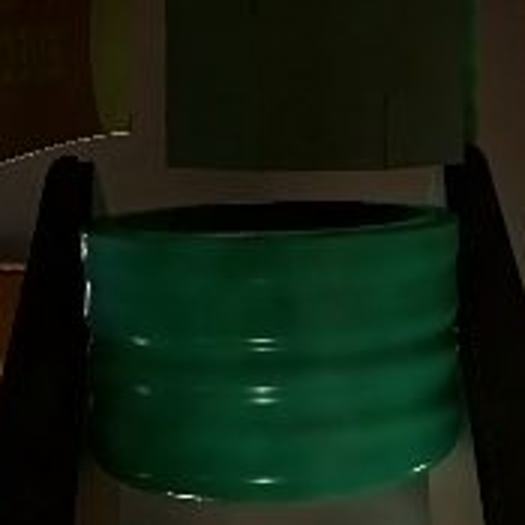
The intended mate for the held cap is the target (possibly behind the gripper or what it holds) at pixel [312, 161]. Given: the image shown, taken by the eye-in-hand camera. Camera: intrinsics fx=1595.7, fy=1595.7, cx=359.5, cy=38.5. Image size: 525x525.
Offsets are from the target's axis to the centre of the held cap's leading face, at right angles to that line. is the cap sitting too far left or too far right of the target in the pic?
too far left
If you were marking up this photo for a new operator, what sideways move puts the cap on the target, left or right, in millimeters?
Right, 3 mm
